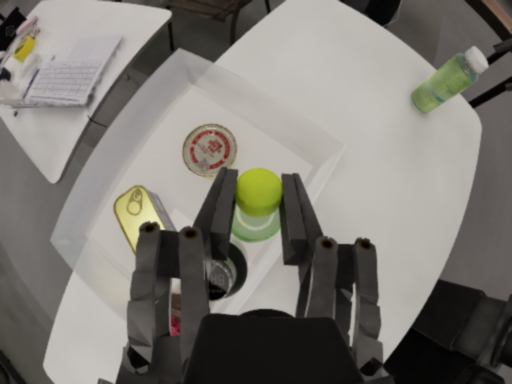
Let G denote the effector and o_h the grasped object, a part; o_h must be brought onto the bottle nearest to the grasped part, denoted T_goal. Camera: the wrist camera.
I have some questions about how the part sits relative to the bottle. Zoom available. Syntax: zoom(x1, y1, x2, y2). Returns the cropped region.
zoom(200, 150, 300, 250)
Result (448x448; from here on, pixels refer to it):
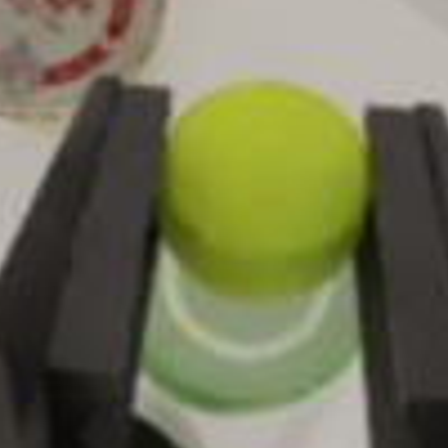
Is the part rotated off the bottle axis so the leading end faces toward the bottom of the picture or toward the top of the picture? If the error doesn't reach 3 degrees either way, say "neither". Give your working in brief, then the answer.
Leading end at (260, 209)
10 mm back along its center line: (265, 175)
If it were straight, that would be at (262, 202)
The difference has a component of 28.1 px toward the top of the picture
At about 7.14 px/mm, that's 28.1 / 7.14 = 3.9 mm
Its top leans asin(3.9 / 10) = 23° that way, so its leading end points toward the bottom of the picture
=> down
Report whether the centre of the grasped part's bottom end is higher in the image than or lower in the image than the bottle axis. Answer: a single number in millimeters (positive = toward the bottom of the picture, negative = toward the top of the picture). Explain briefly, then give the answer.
Leading end at (260, 209), bottle at (250, 269)
Gap along the axis ≈ 18.7 mm
Pushed straight on, it lands at (257, 220)
Its miss has a component of 49.3 px toward the top of the picture
Scale that way ≈ 6.0 px/mm
Offset = 49.3 / 6.0 = 8.2 mm
=> -8.2
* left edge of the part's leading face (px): (157, 207)
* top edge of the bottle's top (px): (250, 192)
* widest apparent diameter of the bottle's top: 155 px
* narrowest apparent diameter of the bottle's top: 152 px
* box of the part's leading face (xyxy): [157, 123, 361, 304]
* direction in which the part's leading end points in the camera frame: [-0.06, 0.50, 0.86]
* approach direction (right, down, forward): [-0.02, 0.12, 0.99]
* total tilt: 23 degrees
